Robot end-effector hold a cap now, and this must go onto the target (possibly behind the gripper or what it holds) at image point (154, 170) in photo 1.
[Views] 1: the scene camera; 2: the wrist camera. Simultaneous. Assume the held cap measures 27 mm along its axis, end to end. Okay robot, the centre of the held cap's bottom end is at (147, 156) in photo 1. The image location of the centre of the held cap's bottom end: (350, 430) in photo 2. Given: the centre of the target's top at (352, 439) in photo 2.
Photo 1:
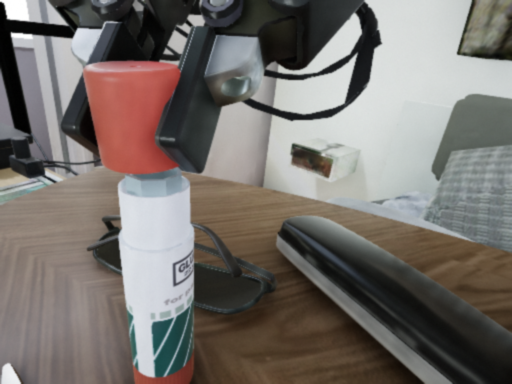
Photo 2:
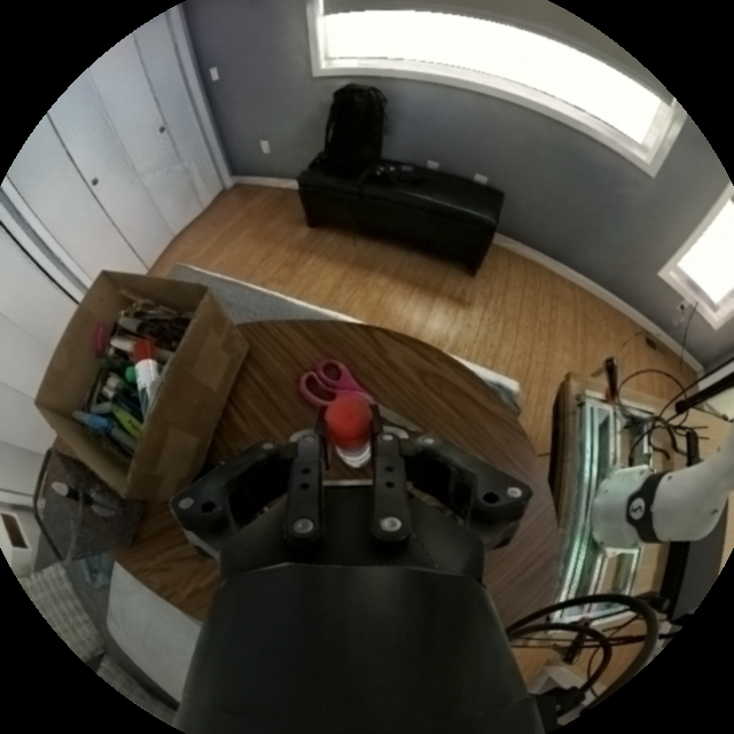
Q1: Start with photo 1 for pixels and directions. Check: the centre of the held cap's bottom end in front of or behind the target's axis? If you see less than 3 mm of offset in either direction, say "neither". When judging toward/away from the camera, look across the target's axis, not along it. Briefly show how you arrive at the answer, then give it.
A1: Lower end at (147, 156), target at (154, 170)
Gap along the axis ≈ 6.5 mm
Pushed straight on, it lands at (149, 175)
Its miss has a component of 4.6 px toward the viewer
Scale that way ≈ 1.06 px/mm
Offset = 4.6 / 1.06 = 4.3 mm
Answer: In front

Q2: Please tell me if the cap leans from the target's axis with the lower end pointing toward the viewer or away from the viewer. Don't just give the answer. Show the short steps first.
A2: If it were straight, the cap would be seen about 73° from end-on
It's seen about 68° from end-on
Its rear end leans 73 - 68 = 5° toward the viewer, so its lower end points away from the viewer
Answer: Away

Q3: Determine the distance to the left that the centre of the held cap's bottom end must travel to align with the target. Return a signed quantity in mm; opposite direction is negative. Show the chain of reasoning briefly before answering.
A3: Lower end at (147, 156), target at (154, 170)
Gap along the axis ≈ 6.5 mm
Pushed straight on, it lands at (149, 175)
Its miss has a component of 5.5 px to the left
Scale that way ≈ 3.2 px/mm
Offset = 5.5 / 3.2 = 1.7 mm
Answer: -1.7

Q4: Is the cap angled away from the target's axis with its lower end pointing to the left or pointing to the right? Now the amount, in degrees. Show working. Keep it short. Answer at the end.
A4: Lower end at (147, 156)
20 mm back along its center line: (138, 90)
If it were straight, that would be at (143, 89)
The difference has a component of 5.0 px to the left
At about 3.75 px/mm, that's 5.0 / 3.75 = 1.3 mm
Its rear end leans asin(1.3 / 20) = 4° that way, so its lower end points to the right
Answer: 4 degrees right
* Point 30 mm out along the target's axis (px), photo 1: (149, 76)
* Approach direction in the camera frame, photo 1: [-0.08, 0.91, 0.40]
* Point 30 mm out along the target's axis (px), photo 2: (349, 430)
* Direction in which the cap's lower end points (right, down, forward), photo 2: [-0.02, 0.49, 0.87]
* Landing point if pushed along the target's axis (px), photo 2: (350, 432)

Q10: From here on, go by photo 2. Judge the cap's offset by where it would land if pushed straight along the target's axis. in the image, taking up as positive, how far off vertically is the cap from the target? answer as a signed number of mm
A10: +4.5 mm

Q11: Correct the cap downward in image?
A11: Yes

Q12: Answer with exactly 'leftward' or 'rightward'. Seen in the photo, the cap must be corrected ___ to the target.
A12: rightward

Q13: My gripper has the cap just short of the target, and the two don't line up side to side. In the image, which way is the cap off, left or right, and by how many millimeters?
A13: Left, 1.1 mm
